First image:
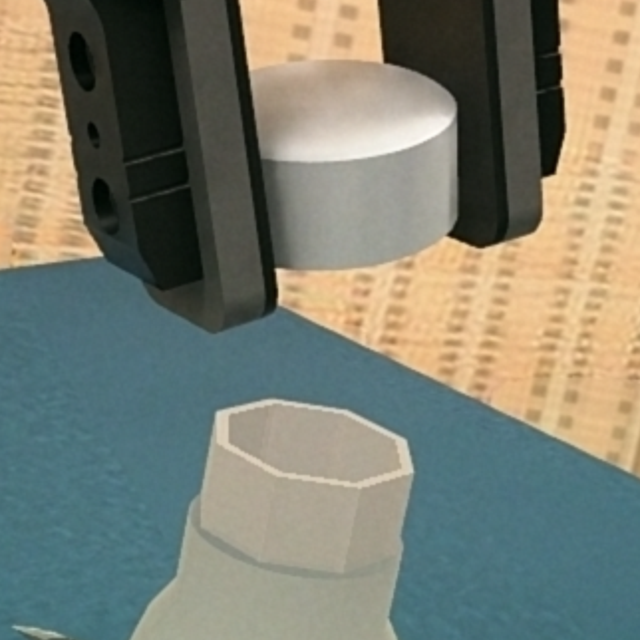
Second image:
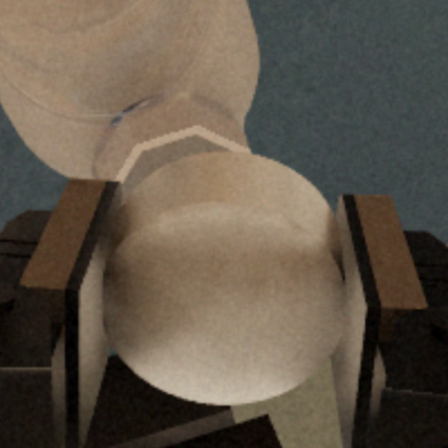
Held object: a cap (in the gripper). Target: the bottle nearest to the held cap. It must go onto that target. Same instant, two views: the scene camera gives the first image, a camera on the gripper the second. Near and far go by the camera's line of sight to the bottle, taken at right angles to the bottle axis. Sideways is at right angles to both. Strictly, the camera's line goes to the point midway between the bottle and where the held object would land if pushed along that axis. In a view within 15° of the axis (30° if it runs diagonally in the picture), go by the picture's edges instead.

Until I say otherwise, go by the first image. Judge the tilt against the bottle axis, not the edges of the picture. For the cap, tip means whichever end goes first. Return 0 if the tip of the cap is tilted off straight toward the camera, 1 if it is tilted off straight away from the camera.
1
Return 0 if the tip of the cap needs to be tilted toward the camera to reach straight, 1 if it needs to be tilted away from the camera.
0
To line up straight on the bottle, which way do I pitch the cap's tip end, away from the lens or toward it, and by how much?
Toward the lens, 10°
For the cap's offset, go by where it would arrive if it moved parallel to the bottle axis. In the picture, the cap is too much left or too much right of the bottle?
Too much left
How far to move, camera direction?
5 mm toward the camera.
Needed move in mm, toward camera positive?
5 mm
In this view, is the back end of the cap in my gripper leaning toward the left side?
Yes
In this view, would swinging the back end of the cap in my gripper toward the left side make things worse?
Yes
